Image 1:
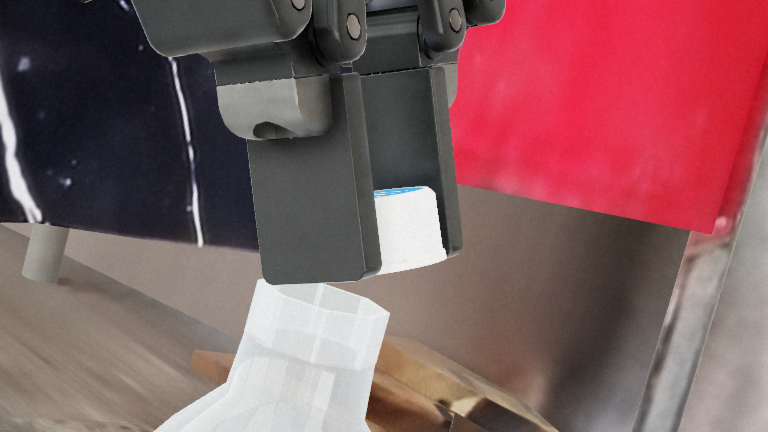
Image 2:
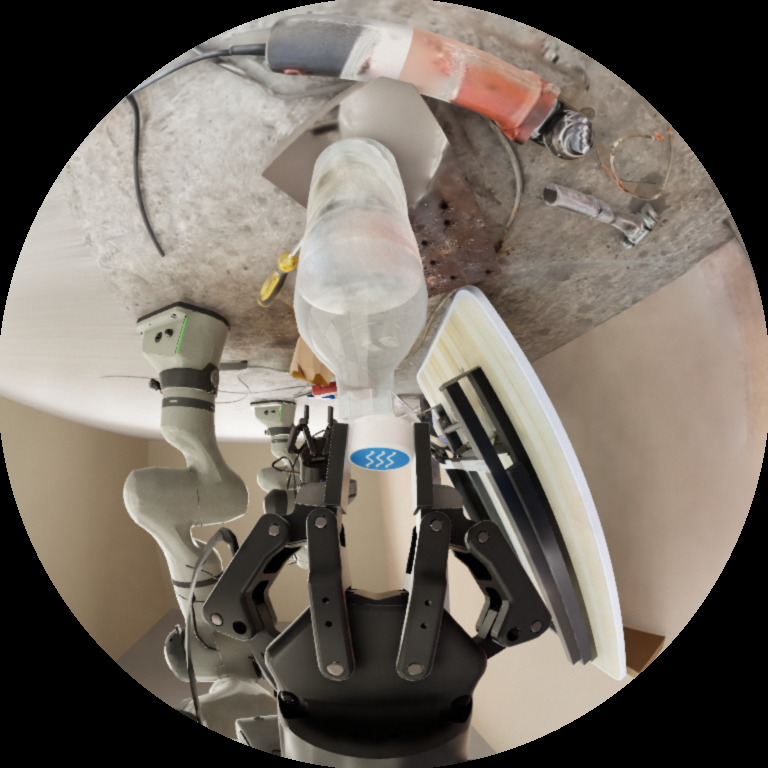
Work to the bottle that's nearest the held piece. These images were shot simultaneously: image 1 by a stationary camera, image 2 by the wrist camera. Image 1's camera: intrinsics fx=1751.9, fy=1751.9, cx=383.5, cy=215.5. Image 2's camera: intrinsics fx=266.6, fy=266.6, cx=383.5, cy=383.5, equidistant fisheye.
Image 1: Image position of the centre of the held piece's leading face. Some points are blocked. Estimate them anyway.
(365, 268)
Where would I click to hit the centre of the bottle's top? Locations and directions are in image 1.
(323, 296)
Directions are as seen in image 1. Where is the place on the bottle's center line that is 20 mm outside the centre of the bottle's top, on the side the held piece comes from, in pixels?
(351, 197)
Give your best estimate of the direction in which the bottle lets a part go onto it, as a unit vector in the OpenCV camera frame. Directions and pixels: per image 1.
[-0.26, 0.95, 0.14]
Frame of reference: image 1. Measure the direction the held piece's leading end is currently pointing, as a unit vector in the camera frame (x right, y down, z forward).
[0.13, 0.99, 0.06]
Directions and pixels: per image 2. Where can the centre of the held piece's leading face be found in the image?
(381, 432)
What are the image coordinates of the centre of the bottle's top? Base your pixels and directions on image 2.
(367, 417)
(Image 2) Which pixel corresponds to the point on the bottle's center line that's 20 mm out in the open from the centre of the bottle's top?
(371, 461)
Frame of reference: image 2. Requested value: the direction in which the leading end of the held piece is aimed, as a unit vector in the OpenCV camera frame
[0.02, -0.78, 0.62]
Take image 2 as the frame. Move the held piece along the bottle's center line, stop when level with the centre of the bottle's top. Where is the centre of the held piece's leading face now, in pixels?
(379, 417)
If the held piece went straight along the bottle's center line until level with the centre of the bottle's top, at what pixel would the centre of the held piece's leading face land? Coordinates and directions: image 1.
(356, 302)
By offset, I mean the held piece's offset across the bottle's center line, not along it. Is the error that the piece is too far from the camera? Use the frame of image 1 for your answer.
Yes
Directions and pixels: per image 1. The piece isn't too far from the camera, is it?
Yes, it is.
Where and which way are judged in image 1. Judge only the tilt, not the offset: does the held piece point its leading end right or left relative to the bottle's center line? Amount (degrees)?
23° right
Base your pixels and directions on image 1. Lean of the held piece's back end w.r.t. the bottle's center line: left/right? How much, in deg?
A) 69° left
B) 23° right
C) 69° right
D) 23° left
D
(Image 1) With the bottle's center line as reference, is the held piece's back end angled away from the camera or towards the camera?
Away
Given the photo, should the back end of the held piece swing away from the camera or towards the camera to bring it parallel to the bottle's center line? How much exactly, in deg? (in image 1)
4° towards
